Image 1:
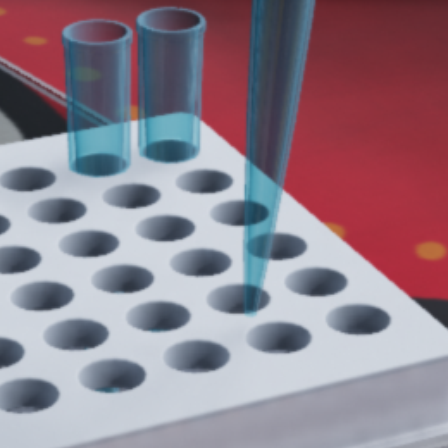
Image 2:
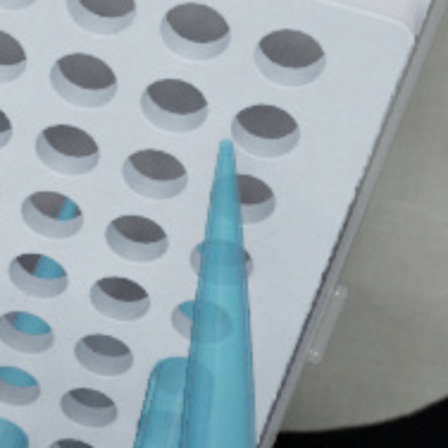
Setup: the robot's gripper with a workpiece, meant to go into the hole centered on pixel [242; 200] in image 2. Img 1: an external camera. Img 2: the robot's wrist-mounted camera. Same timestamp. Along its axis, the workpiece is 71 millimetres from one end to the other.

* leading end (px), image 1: (250, 313)
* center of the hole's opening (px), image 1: (195, 355)
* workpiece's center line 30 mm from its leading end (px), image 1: (274, 84)
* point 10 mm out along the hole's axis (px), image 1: (195, 278)
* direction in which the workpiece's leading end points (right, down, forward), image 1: [-0.07, 0.83, 0.55]
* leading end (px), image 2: (226, 143)
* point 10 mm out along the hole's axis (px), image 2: (231, 259)
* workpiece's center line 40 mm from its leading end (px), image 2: (218, 417)
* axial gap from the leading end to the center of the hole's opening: 2 mm
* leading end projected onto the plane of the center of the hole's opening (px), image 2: (228, 134)
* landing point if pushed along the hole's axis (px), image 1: (250, 325)

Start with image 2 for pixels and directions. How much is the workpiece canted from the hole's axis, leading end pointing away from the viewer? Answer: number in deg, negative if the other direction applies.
1

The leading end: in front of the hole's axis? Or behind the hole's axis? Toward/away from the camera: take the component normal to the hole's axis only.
in front

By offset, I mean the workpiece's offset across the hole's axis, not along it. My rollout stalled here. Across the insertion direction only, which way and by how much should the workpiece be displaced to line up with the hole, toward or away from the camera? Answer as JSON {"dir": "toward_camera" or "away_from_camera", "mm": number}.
{"dir": "away_from_camera", "mm": 9}

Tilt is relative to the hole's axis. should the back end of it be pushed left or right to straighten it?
left

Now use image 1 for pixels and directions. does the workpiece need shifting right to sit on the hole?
no

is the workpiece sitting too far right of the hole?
yes
